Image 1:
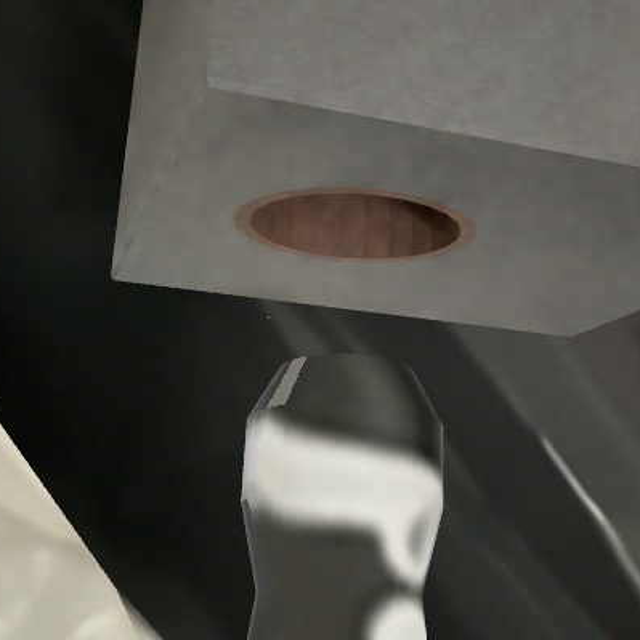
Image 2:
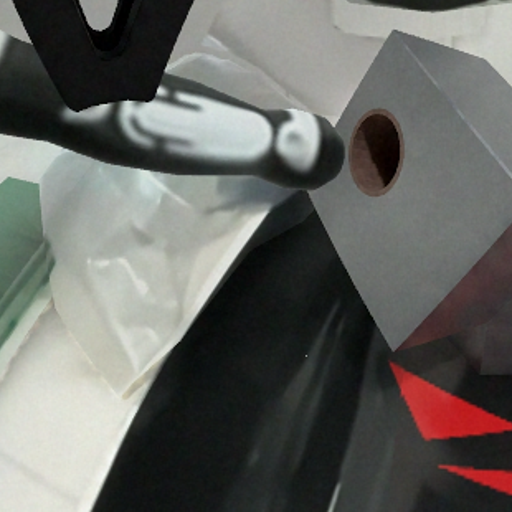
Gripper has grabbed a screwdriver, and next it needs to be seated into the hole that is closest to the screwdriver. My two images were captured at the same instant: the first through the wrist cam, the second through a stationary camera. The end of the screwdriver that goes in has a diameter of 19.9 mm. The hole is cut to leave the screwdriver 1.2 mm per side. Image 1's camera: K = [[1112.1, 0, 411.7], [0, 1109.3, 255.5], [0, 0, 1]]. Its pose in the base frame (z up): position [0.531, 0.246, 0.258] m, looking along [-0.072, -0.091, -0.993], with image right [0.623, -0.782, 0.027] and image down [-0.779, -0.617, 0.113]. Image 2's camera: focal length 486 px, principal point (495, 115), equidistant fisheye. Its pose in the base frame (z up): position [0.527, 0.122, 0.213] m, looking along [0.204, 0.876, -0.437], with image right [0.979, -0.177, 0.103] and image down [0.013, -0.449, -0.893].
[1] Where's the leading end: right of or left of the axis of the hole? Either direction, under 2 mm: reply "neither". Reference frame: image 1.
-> neither

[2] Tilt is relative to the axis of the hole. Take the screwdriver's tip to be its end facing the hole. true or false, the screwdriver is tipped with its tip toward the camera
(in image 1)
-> false

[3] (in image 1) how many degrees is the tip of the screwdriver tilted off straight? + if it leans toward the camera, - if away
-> -6°

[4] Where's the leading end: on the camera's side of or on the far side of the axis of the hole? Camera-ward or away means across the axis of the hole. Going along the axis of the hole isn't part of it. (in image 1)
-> far side

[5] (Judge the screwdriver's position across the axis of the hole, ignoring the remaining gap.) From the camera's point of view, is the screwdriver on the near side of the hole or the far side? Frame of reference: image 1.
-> The far side.

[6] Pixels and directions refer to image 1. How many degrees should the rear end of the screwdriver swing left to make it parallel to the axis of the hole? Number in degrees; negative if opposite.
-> 1

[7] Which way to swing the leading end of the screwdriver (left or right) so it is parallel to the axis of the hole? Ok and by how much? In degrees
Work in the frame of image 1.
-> right, 1°
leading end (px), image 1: (347, 372)
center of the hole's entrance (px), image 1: (355, 228)
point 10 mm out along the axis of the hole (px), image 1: (350, 320)
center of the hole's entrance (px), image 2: (374, 152)
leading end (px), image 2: (328, 155)
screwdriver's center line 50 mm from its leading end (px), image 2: (150, 119)
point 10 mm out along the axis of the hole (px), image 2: (346, 149)
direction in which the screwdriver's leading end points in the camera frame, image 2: [0.55, 0.20, 0.81]
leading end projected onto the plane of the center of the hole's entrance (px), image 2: (371, 159)
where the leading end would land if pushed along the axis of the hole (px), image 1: (354, 235)
